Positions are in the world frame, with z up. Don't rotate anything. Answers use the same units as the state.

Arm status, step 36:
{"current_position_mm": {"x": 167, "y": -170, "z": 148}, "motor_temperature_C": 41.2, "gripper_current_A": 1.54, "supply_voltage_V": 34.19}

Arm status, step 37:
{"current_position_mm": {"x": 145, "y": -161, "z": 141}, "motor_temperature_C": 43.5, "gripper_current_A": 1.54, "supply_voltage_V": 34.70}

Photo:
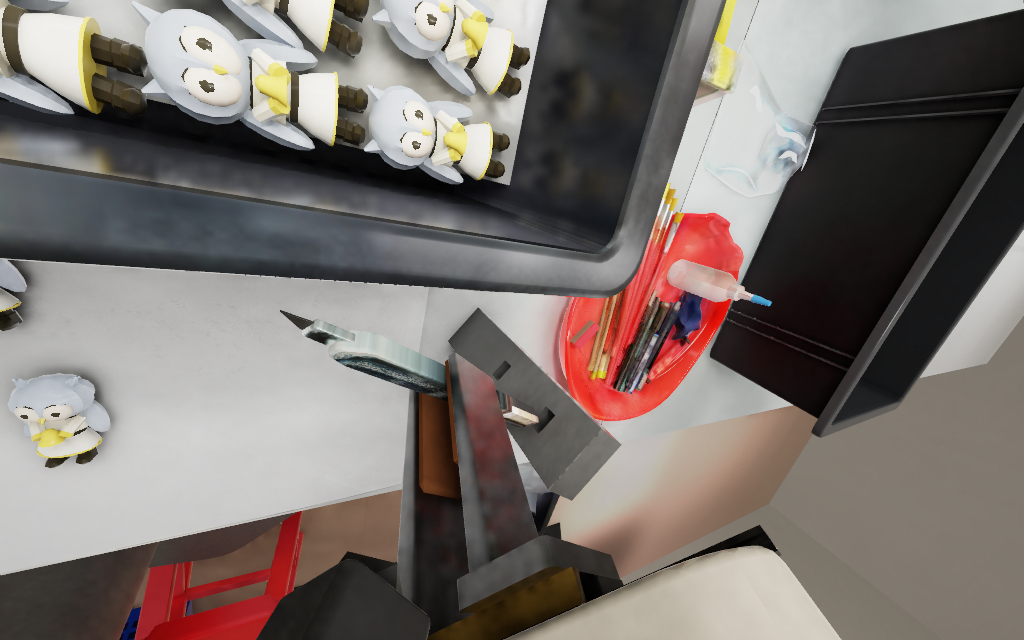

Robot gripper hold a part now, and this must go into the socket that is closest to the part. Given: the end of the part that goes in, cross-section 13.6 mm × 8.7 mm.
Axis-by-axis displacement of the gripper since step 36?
{"x": -22, "y": 9, "z": -7}

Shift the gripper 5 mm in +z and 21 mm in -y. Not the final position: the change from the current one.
{"x": 0, "y": -21, "z": 5}
